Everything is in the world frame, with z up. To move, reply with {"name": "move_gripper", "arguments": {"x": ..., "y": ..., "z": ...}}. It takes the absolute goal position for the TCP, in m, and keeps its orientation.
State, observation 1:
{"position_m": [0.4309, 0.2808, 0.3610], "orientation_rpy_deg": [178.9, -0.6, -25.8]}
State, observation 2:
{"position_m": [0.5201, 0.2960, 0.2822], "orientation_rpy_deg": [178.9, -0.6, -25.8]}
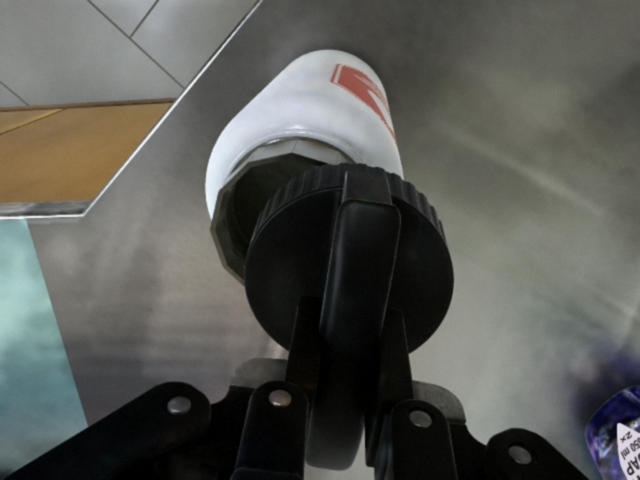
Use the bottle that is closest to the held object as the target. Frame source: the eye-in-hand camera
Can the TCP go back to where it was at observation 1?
{"name": "move_gripper", "arguments": {"x": 0.4309, "y": 0.2808, "z": 0.3610}}
